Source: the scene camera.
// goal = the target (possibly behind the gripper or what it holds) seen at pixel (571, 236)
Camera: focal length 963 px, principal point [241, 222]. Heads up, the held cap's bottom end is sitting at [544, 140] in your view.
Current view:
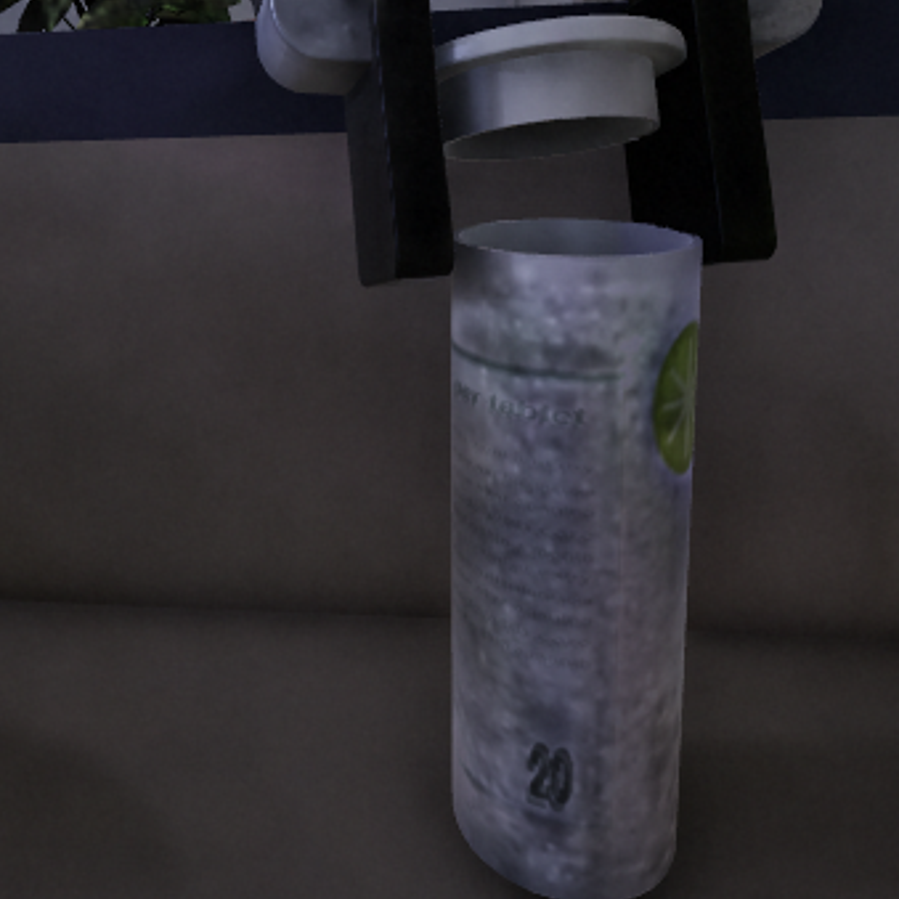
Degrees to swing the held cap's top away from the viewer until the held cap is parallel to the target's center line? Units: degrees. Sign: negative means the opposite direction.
-14
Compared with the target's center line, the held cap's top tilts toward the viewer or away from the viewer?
Away
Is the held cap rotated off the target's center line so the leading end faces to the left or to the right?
Right
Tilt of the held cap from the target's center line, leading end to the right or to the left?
Right
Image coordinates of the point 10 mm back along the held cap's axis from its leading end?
[536, 65]
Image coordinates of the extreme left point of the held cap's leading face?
[437, 153]
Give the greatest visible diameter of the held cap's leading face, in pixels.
225 px
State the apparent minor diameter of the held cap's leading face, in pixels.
37 px
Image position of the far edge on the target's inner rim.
[570, 219]
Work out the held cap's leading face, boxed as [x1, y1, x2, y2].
[436, 115, 659, 161]
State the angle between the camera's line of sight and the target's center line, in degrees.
81°
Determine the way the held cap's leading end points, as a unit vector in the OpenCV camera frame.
[0.07, 0.99, -0.12]
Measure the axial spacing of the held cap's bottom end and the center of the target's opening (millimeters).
12 mm
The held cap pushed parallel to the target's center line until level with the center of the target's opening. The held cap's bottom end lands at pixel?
[543, 231]
